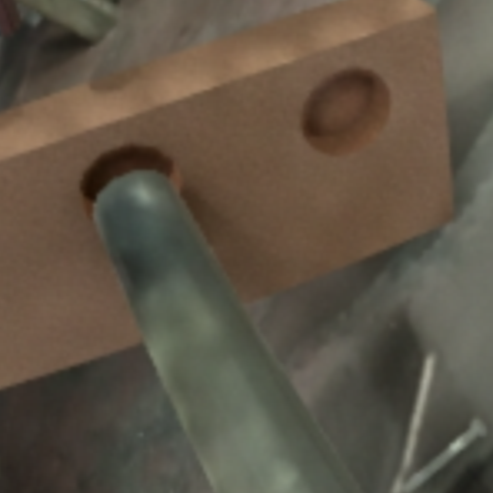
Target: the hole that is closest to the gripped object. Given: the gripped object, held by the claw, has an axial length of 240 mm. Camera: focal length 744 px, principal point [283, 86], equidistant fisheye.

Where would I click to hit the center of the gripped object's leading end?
[133, 201]

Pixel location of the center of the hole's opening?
[130, 190]

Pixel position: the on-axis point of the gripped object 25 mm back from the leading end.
[159, 258]

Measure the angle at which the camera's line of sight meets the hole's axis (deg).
34

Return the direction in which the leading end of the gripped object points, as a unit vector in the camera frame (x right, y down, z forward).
[-0.43, -0.55, 0.72]

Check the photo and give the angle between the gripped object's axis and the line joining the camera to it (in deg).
46

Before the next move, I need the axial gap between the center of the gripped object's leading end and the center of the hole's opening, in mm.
6

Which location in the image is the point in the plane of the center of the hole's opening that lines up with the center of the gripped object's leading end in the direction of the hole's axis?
[130, 190]

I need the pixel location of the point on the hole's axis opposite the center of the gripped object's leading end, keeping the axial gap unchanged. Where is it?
[133, 201]

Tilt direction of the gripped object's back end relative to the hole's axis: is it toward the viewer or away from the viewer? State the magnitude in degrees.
11° away

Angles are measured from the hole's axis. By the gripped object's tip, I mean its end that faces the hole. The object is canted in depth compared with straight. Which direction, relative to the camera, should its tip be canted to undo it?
Away from the camera

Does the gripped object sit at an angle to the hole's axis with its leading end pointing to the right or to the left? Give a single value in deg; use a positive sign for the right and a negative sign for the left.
-5
